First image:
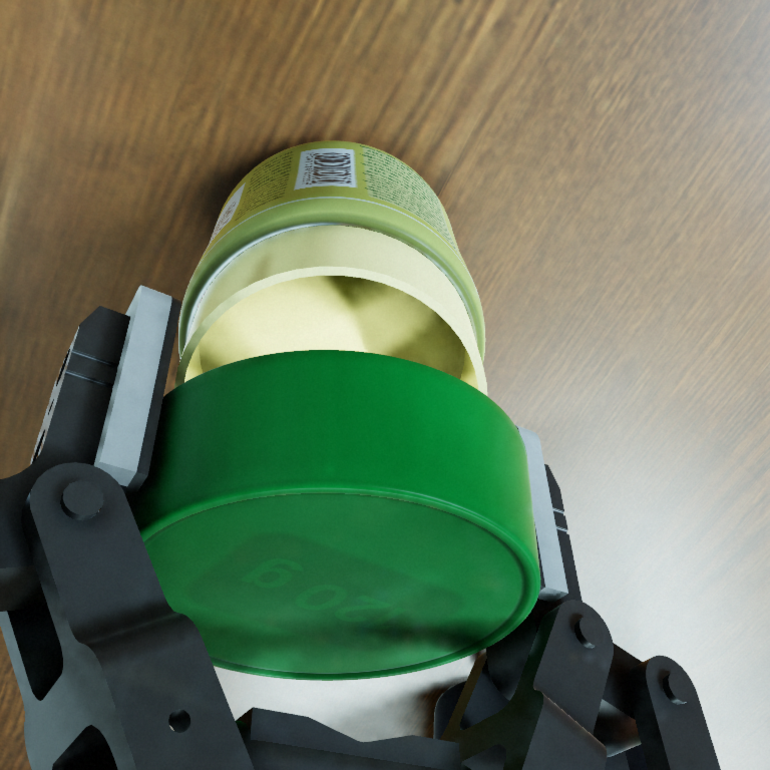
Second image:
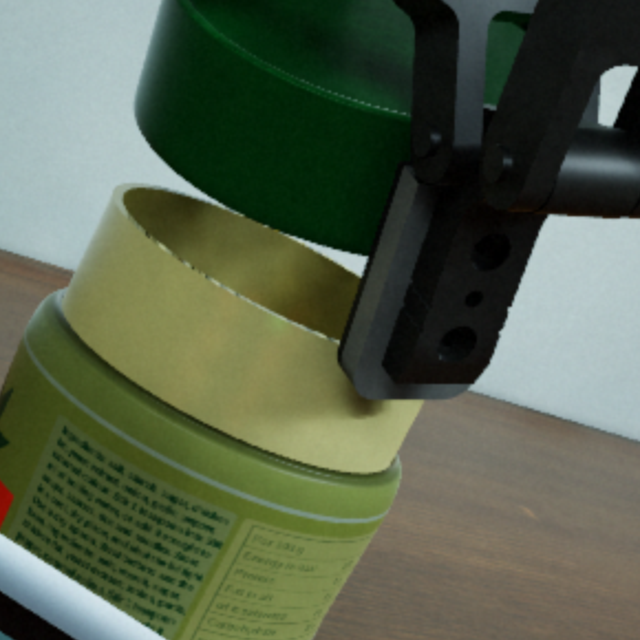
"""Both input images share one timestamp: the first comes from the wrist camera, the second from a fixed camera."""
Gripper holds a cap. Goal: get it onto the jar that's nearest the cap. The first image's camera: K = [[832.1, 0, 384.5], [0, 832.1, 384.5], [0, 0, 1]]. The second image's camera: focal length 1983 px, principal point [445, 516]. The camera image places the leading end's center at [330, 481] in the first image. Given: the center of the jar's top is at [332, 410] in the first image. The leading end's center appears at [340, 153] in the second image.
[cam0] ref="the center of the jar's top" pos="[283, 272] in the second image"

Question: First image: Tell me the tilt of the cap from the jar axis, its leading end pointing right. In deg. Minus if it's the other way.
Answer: 0

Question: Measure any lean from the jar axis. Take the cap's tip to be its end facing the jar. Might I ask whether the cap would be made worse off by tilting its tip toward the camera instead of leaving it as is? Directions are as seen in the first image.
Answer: Yes

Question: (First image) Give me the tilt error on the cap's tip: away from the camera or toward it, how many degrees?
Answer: Toward the camera, 18°
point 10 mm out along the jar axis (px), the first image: [331, 440]
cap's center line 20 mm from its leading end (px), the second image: [374, 40]
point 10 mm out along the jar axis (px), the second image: [309, 219]
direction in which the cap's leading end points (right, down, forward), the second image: [-0.29, 0.79, 0.54]
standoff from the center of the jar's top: 22 mm
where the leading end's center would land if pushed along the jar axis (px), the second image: [281, 271]
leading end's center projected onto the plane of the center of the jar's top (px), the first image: [331, 412]
